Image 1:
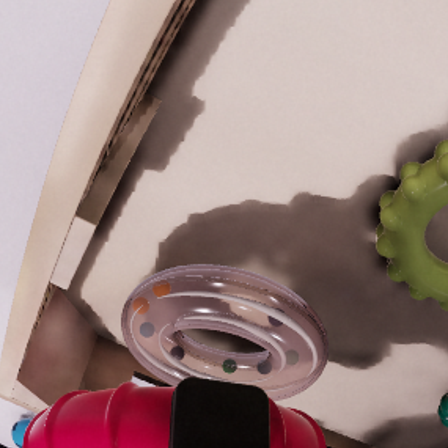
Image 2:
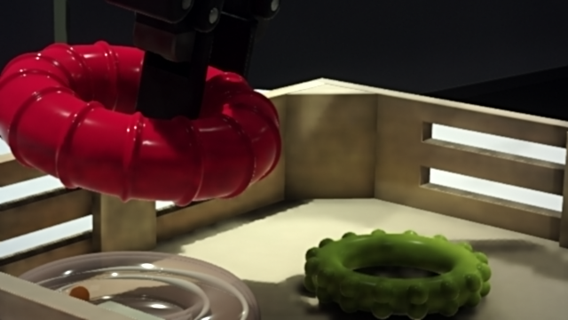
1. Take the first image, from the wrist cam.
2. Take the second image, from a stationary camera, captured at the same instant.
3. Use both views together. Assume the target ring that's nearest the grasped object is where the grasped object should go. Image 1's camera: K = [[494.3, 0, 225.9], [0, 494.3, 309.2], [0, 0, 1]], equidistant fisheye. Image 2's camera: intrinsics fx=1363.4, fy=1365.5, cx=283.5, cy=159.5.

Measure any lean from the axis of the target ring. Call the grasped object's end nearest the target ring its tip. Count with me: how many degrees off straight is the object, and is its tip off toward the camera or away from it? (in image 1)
3 degrees, toward the camera.

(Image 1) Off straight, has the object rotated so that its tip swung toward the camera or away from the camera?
Toward the camera

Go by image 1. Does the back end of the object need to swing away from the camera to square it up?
No

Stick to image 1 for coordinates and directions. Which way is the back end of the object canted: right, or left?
It's canted right.

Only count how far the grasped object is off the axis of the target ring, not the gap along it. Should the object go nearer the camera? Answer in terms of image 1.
No

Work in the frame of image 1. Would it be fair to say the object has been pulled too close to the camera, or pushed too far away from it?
pulled

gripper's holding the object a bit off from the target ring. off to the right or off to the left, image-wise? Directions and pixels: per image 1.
to the left

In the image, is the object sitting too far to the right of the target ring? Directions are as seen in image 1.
No
